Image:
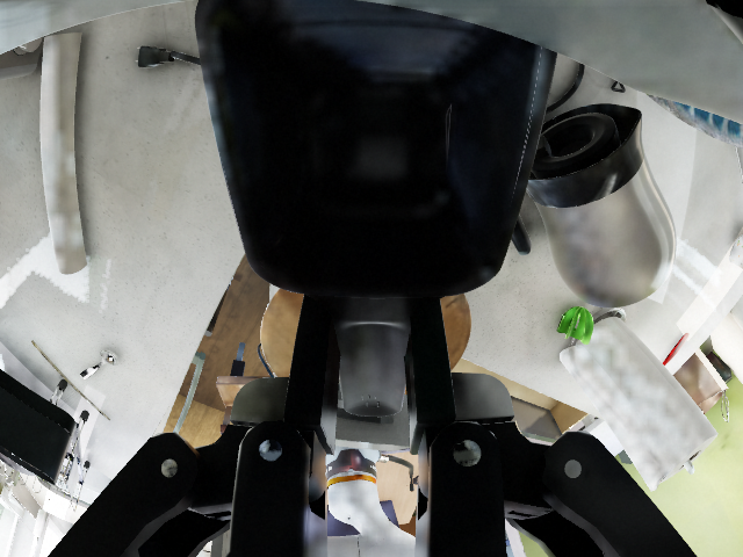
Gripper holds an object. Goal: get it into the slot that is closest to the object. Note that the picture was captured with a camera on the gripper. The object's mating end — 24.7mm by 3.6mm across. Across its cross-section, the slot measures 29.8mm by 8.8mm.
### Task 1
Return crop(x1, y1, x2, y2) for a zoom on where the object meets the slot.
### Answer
crop(330, 220, 620, 510)
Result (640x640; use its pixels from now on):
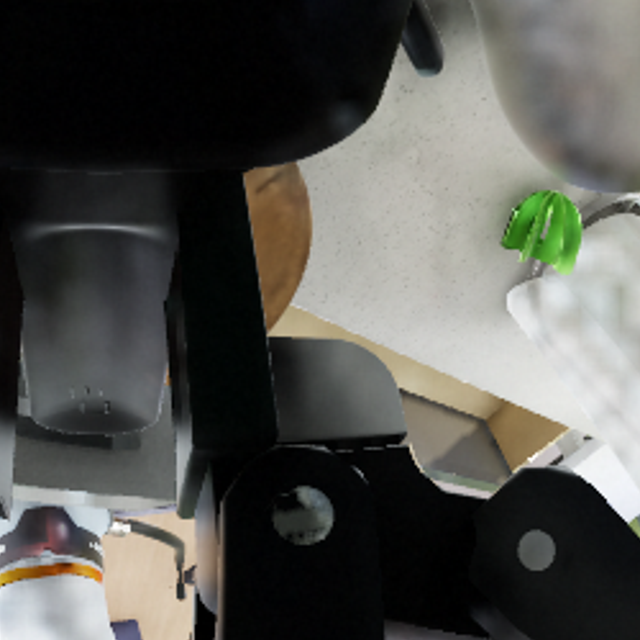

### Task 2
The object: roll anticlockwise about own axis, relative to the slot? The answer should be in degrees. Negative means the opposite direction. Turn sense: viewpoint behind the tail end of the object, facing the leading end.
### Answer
1

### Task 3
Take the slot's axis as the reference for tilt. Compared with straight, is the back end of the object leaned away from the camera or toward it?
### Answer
Toward the camera

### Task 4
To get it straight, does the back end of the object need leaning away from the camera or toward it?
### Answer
Away from the camera

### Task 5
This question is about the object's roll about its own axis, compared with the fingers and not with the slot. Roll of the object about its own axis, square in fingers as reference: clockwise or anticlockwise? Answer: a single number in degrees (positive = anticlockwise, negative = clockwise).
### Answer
-1

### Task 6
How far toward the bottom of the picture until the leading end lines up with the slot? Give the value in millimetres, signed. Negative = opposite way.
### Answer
-1.5

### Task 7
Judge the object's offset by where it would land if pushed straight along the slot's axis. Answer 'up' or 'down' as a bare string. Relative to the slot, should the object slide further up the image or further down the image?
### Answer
up

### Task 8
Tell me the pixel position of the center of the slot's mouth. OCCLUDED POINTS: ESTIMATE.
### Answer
[79, 426]

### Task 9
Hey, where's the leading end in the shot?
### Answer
[94, 427]

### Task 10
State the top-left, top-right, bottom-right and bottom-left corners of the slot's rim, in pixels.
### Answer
[14, 396], [142, 415], [141, 453], [11, 436]

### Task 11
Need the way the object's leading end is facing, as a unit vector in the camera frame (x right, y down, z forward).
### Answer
[-0.01, 0.59, 0.81]

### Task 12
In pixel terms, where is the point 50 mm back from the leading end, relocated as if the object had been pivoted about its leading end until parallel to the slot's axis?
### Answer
[225, 365]

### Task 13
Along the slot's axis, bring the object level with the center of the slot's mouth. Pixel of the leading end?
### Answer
[81, 432]
